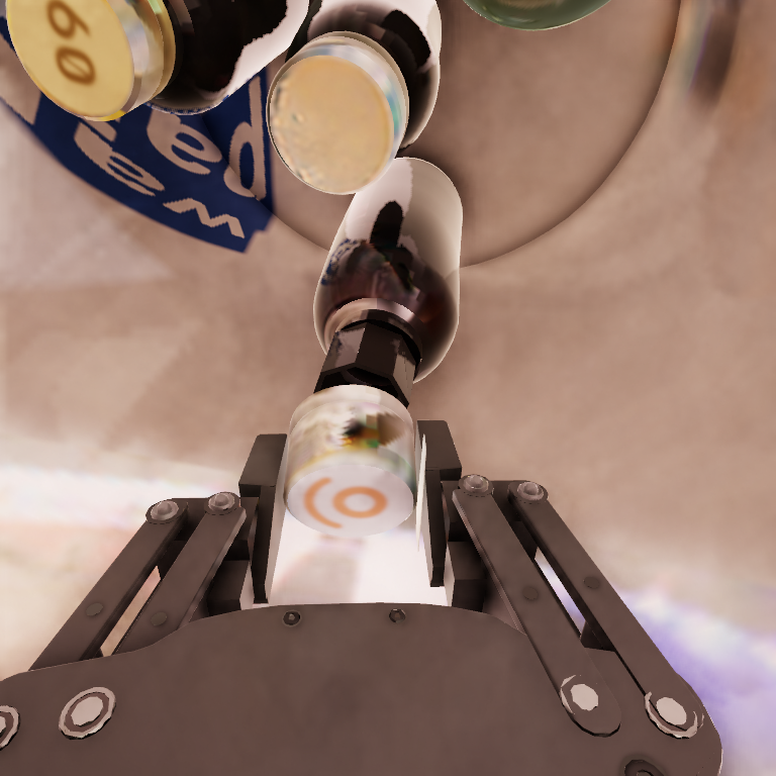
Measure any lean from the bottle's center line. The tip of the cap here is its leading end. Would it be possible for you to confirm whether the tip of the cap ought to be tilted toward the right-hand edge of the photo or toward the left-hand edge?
It ought to be tilted toward the right-hand edge.
